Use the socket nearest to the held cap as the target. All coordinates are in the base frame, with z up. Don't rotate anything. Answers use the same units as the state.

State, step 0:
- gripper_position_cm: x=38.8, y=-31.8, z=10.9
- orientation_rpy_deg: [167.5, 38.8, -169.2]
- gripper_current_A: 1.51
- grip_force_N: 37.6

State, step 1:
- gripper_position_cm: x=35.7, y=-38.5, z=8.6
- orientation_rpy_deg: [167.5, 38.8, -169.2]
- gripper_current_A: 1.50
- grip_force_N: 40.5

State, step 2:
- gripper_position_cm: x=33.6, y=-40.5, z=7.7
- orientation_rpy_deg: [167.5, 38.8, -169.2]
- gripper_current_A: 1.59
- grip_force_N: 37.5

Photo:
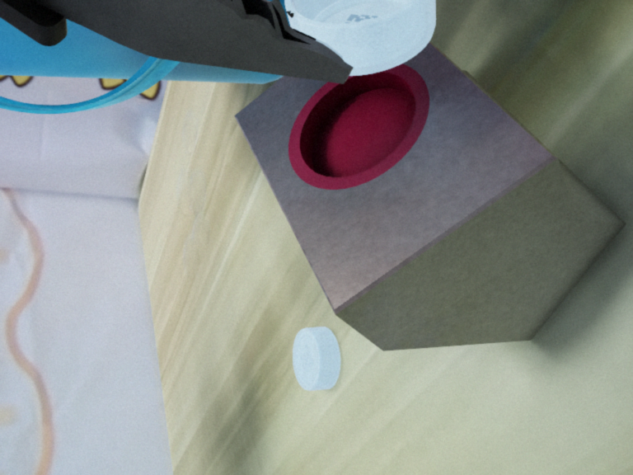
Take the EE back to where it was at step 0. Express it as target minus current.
x=5.2, y=8.7, z=3.2
